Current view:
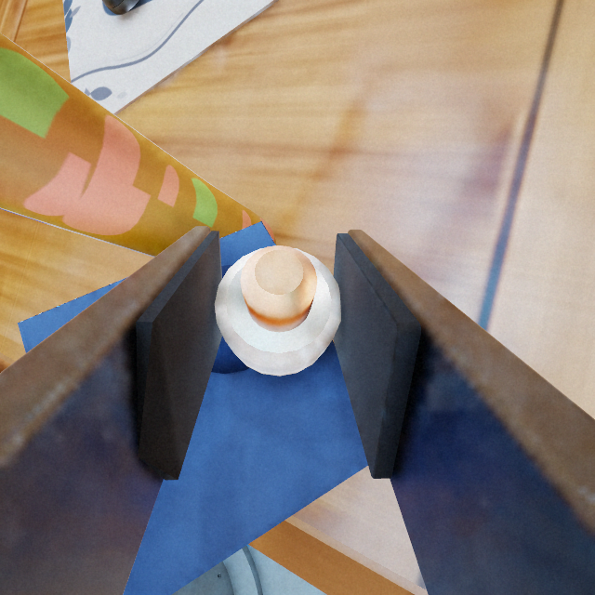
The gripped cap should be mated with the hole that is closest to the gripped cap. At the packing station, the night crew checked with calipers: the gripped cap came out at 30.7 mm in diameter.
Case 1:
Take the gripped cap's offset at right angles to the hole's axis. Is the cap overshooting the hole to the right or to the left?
right
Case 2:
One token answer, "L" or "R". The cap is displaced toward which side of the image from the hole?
R
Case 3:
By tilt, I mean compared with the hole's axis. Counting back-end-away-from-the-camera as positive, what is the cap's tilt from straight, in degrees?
-2.2 degrees
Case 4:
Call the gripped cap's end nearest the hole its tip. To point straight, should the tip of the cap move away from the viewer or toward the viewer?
toward
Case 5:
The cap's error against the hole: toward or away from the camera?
Toward
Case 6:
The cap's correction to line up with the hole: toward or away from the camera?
Away
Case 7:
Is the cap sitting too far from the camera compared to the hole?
No
